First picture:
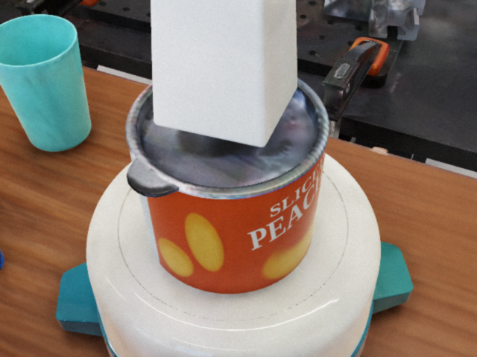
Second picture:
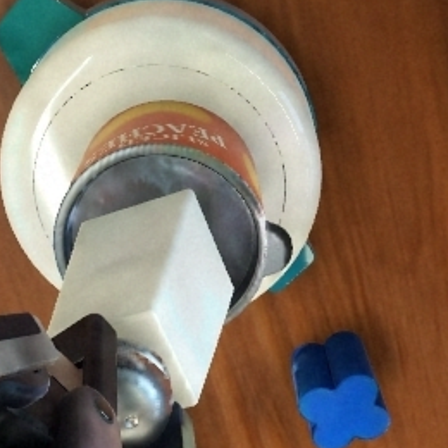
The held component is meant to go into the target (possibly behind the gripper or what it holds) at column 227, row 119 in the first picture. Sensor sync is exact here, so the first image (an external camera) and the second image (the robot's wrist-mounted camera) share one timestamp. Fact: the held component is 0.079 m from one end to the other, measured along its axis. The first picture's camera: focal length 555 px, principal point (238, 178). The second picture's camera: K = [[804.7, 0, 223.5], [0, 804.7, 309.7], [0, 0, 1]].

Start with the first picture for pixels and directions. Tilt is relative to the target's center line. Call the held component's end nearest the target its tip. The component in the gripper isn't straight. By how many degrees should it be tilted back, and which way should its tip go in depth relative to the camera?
6.8°, tip away from the camera
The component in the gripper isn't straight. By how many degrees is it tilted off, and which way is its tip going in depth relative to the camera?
6.8°, tip toward the camera
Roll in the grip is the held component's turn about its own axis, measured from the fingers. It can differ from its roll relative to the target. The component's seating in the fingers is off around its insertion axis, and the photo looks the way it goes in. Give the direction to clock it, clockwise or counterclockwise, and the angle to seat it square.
counterclockwise, 13.7°
